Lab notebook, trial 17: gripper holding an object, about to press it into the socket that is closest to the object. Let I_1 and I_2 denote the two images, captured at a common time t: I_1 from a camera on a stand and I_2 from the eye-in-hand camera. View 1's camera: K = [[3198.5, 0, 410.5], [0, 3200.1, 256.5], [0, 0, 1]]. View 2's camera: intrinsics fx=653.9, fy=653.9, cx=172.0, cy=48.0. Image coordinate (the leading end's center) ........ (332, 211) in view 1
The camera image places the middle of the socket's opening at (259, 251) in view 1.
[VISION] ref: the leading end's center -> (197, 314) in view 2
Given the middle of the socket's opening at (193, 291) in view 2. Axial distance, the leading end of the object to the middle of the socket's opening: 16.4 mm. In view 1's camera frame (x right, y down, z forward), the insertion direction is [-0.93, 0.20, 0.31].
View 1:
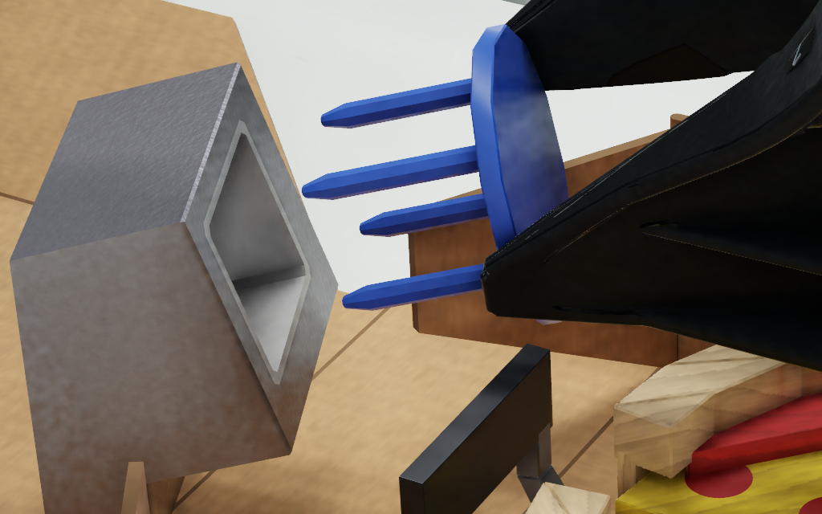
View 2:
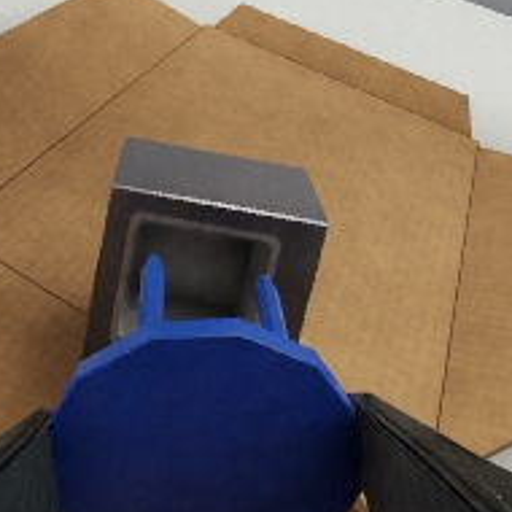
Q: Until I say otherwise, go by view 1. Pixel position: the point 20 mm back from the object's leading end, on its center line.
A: (438, 191)
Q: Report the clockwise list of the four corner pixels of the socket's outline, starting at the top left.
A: (242, 128), (307, 271), (276, 376), (207, 230)
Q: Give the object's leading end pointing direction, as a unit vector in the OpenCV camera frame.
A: [-0.95, 0.18, 0.25]
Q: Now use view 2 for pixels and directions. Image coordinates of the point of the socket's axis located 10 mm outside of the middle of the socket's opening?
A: (193, 316)
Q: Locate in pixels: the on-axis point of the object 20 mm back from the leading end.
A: (200, 384)
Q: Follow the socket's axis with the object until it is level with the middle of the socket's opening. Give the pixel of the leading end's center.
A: (196, 273)
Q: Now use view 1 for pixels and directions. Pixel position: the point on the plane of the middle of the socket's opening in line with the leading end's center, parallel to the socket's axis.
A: (249, 230)
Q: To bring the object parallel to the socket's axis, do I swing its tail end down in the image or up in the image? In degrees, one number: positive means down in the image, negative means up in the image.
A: -1.8
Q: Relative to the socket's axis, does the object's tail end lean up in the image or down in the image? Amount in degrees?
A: 1.8° down
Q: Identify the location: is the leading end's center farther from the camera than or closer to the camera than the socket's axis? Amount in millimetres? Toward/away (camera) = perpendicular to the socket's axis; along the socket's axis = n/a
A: 2.6 mm closer
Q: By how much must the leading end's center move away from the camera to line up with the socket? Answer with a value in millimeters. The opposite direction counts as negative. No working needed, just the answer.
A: 2.6
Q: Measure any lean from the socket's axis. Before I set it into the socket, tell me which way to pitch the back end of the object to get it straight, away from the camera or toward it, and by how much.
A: Toward the camera by 3.5°
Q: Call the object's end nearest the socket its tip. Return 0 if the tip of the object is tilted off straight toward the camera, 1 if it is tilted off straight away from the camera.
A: 0
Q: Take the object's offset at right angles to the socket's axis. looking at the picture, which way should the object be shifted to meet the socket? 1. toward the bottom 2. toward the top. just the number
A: 1
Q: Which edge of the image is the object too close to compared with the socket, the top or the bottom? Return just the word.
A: top
